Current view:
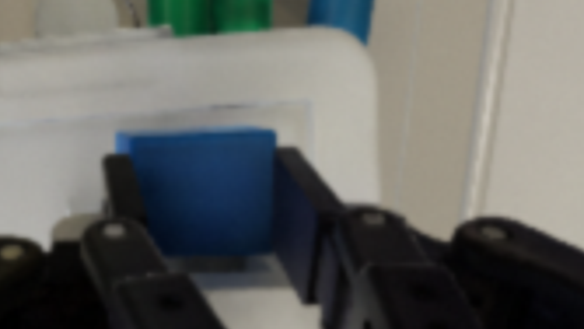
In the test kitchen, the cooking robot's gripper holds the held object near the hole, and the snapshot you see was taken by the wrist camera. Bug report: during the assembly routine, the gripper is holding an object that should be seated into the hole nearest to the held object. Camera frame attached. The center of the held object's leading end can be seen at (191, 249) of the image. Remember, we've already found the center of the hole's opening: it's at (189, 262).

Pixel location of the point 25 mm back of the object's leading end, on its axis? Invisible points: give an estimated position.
(192, 149)
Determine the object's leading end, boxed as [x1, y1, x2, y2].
[115, 239, 273, 260]
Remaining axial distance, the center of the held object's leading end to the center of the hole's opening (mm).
3 mm
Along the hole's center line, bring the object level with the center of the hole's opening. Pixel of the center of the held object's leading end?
(191, 260)
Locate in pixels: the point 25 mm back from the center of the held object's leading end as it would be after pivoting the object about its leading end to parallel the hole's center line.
(195, 150)
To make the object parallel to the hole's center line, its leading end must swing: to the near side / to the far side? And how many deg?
far side, 1°
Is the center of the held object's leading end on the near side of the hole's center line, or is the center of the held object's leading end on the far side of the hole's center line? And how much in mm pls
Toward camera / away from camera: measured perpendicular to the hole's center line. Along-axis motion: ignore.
Unclear from this view: somewhere between 2 mm to the near side and 11 mm to the far side. I'd look again from closer, or from another side.
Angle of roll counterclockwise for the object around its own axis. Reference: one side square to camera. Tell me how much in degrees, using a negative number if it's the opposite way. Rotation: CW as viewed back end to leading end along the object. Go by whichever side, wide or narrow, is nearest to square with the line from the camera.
11
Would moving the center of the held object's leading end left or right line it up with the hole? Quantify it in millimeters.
0 mm
